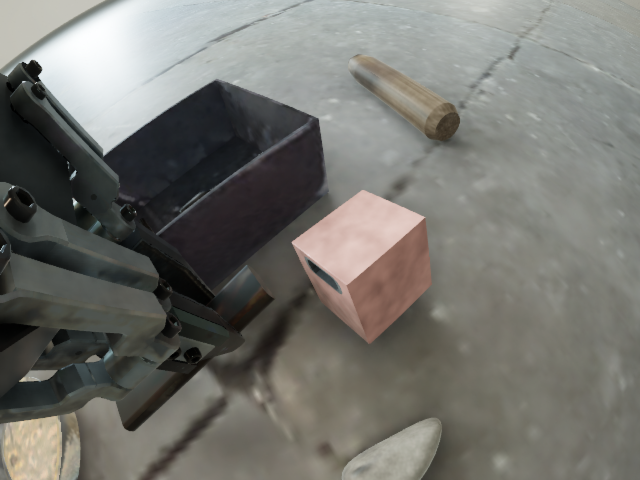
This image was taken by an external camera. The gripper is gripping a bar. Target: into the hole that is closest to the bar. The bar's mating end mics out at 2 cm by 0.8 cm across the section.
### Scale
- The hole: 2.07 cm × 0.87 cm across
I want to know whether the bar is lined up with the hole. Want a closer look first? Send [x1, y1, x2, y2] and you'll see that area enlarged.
[190, 140, 400, 350]
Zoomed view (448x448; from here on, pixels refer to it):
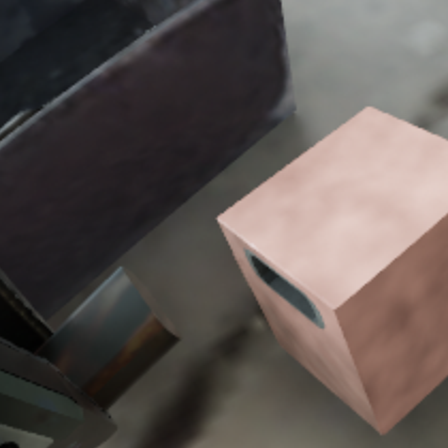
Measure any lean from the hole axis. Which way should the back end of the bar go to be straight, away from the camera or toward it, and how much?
Toward the camera, 14.4 degrees.
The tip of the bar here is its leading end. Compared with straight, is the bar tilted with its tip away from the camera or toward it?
It's tilted with its tip toward the camera.
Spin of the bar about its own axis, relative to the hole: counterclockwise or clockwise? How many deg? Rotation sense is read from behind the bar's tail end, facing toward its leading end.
10.2° clockwise
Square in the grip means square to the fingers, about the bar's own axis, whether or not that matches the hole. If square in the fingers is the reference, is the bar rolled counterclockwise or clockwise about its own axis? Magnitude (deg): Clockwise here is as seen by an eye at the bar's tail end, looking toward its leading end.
8.4° counterclockwise
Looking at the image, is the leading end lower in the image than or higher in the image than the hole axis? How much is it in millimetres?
13.5 mm higher
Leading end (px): (151, 301)
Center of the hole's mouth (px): (282, 287)
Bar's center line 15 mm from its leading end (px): (97, 353)
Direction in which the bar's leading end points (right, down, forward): [0.72, -0.69, 0.06]
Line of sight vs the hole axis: 76.1°
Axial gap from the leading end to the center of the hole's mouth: 21.8 mm
